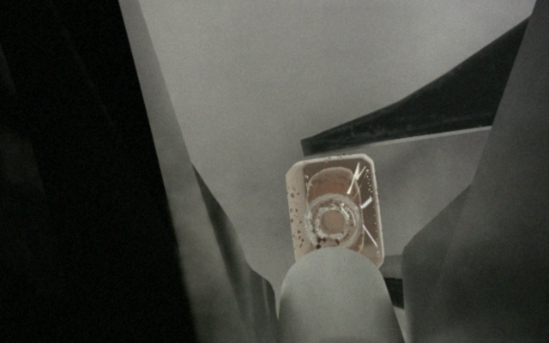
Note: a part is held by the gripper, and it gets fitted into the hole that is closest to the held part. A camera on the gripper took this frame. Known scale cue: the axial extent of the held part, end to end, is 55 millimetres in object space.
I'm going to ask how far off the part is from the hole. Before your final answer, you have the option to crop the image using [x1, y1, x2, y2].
[270, 190, 410, 330]
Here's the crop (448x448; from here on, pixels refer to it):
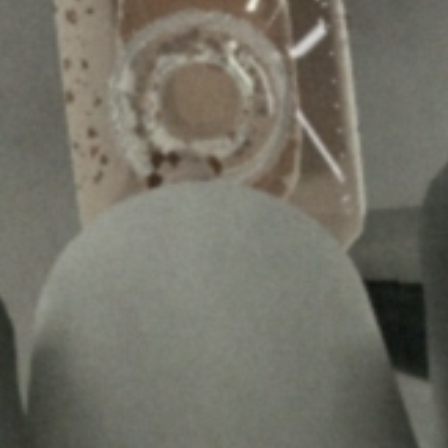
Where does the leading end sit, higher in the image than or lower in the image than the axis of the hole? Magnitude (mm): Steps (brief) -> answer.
Leading end at (182, 178), hole at (196, 110)
Gap along the axis ≈ 17.7 mm
Pushed straight in, it lands at (203, 138)
Its miss has a component of 27.4 px toward the bottom of the picture
Scale that way ≈ 15.81 px/mm
Offset = 27.4 / 15.81 = 1.7 mm
=> 1.7 mm lower
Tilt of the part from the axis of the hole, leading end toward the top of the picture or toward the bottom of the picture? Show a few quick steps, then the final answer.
Leading end at (182, 178)
30 mm back along its center line: (207, 396)
If it were straight, that would be at (126, 284)
The difference has a component of 112.9 px toward the bottom of the picture
At about 24.29 px/mm, that's 112.9 / 24.29 = 4.6 mm
Its tail end leans asin(4.6 / 30) = 9° that way, so its leading end points toward the top of the picture
=> Up
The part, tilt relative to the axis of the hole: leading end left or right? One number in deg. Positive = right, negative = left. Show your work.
Leading end at (182, 178)
30 mm back along its center line: (207, 396)
If it were straight, that would be at (126, 284)
The difference has a component of 79.9 px right
At about 24.45 px/mm, that's 79.9 / 24.45 = 3.3 mm
Its tail end leans asin(3.3 / 30) = 6° that way, so its leading end points left
=> -6
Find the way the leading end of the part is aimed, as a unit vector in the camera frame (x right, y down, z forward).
[0.04, -0.19, 0.98]
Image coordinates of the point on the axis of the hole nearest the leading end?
(173, 146)
